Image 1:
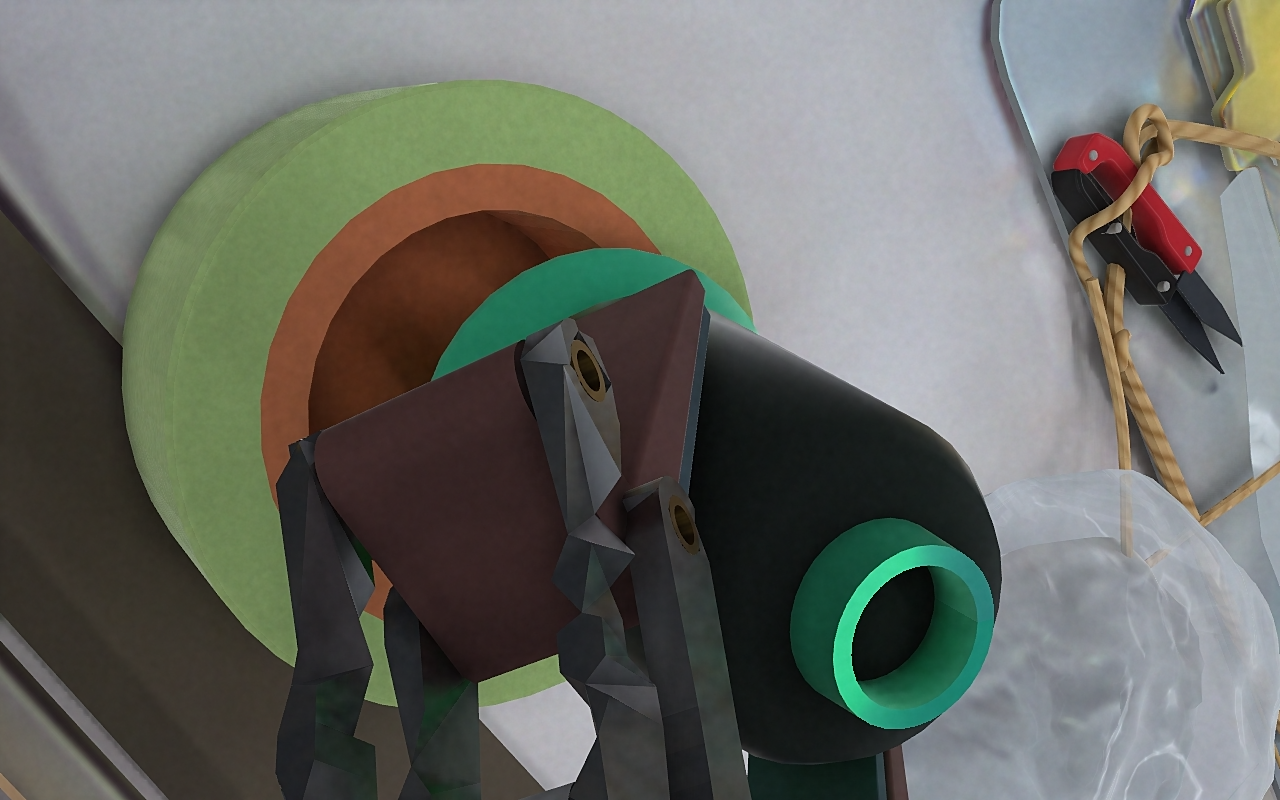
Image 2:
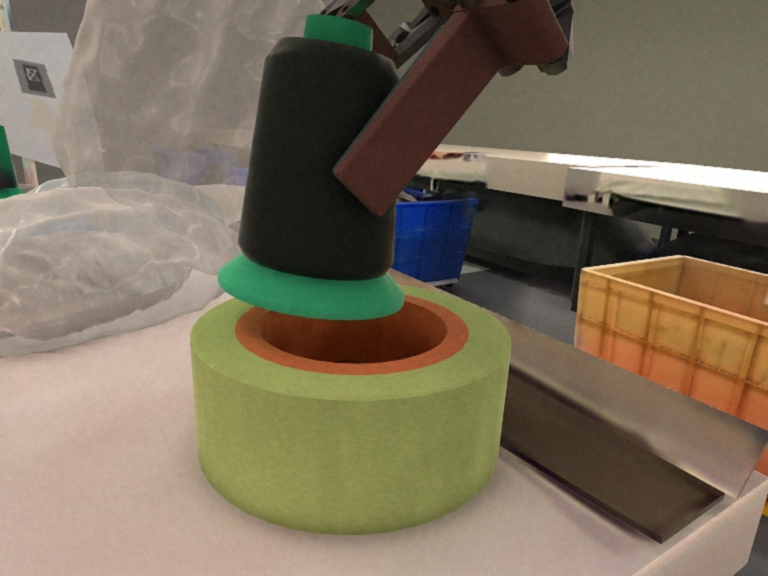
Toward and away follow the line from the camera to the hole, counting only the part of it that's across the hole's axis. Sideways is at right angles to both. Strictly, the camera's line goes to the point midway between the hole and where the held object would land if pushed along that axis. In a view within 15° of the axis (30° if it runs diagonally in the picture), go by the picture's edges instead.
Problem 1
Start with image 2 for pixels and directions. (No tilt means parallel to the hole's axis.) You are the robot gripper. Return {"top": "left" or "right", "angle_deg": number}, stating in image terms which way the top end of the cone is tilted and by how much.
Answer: {"top": "right", "angle_deg": 7}
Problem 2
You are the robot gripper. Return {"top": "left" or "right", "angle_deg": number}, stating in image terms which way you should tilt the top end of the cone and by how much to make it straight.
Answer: {"top": "left", "angle_deg": 7}
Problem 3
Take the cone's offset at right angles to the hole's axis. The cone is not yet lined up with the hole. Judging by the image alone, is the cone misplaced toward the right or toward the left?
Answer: Toward the left
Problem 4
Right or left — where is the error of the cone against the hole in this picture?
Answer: Left
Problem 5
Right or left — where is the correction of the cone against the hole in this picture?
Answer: Right
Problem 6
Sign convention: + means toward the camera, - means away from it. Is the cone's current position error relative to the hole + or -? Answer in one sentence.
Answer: The error is -.
